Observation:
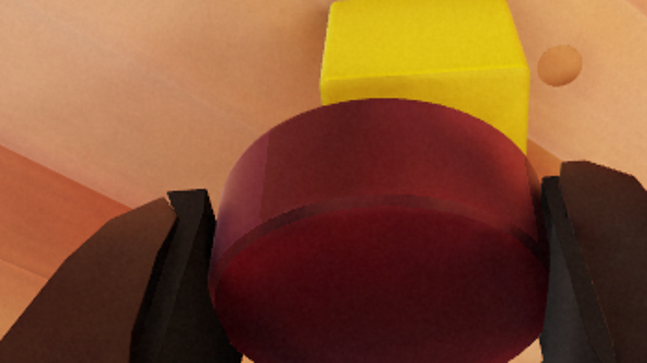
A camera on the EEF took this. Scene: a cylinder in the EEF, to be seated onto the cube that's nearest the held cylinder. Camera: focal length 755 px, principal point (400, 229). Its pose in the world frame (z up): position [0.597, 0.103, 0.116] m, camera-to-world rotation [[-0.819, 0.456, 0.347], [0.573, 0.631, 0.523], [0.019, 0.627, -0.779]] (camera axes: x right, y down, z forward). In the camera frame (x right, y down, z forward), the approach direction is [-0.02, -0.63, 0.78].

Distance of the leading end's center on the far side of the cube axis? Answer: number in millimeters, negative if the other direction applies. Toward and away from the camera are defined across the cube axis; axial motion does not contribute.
-2.1

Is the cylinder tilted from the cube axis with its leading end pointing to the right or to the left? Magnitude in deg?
0 deg

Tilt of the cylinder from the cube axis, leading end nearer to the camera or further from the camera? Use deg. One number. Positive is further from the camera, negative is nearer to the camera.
-12

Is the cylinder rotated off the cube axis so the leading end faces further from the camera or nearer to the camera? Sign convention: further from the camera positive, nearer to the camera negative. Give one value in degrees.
-12

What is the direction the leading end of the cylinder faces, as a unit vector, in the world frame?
[-0.11, -0.17, -0.98]

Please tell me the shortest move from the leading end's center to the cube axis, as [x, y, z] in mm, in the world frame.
[-4.6, 5.5, 0.0]

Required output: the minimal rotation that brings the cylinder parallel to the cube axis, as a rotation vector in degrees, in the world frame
[10, -6, 0]

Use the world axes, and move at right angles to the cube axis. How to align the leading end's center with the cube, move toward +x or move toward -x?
-x

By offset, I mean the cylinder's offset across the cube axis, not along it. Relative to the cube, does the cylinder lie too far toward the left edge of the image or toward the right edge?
It lies too far toward the left edge.

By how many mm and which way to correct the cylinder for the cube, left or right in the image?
6.8 mm right

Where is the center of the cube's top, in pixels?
(428, 161)

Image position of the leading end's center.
(383, 212)

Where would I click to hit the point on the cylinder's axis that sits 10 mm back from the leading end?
(384, 273)

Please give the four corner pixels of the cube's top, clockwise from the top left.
(319, 81), (531, 67), (523, 229), (342, 240)

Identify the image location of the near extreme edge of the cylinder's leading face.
(372, 90)

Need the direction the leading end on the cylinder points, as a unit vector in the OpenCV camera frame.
[-0.03, -0.77, 0.63]

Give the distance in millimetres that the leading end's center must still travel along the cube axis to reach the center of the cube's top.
14.9 mm

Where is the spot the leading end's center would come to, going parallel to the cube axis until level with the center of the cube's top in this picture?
(382, 151)

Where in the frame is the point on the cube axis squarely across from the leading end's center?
(434, 222)
